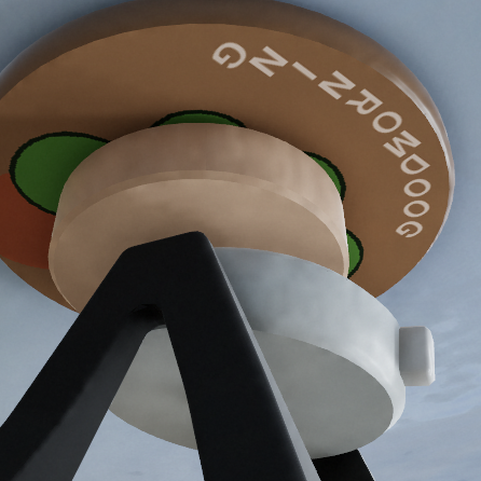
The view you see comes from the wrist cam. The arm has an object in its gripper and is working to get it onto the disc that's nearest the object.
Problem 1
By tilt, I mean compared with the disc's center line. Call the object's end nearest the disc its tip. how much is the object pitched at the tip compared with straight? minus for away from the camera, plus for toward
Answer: +3°

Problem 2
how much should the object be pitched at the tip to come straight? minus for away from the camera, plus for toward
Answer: -3°

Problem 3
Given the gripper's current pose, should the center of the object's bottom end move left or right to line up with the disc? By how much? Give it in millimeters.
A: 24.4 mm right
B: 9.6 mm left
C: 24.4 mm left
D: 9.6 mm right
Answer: B

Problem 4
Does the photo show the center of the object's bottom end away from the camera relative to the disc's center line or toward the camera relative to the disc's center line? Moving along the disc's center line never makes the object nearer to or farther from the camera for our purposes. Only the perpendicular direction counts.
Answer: Away

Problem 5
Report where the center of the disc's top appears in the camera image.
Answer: (200, 276)

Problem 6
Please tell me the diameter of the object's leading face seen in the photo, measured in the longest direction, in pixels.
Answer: 290 px

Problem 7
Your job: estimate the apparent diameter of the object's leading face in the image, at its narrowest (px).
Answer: 143 px

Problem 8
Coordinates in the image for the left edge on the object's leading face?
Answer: (108, 308)

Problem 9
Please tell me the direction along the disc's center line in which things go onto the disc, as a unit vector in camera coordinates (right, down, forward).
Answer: [-0.04, -0.71, 0.70]

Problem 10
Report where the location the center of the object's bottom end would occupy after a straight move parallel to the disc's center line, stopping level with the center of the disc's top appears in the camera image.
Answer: (250, 287)
